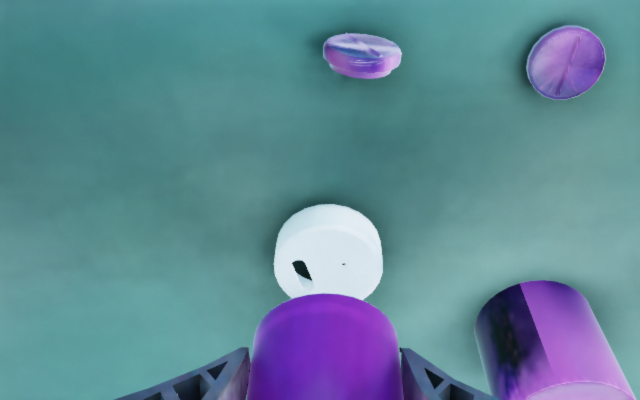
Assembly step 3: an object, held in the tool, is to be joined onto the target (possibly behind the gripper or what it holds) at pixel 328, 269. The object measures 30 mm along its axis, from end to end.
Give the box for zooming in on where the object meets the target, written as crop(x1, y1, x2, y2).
crop(150, 110, 440, 400)
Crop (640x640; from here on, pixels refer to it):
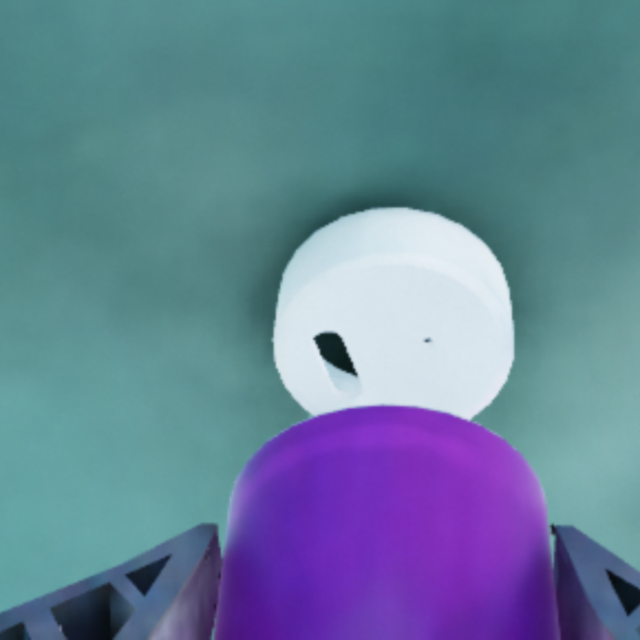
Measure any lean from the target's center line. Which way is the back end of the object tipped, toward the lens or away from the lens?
Away from the lens
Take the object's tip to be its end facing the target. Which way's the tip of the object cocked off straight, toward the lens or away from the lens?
Toward
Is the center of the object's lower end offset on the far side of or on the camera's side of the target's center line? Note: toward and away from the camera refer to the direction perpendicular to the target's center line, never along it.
Far side
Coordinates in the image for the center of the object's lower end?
(387, 514)
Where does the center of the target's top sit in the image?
(393, 352)
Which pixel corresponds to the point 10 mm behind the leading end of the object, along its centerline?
(387, 610)
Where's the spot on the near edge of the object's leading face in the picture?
(388, 402)
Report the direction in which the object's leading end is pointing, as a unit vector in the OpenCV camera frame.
[0.01, -0.61, 0.79]
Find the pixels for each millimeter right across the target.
10.5
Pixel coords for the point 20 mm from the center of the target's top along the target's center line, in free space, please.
(392, 502)
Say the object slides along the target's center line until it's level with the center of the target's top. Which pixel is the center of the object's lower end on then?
(389, 386)
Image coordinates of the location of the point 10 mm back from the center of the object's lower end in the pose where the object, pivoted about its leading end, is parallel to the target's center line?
(386, 603)
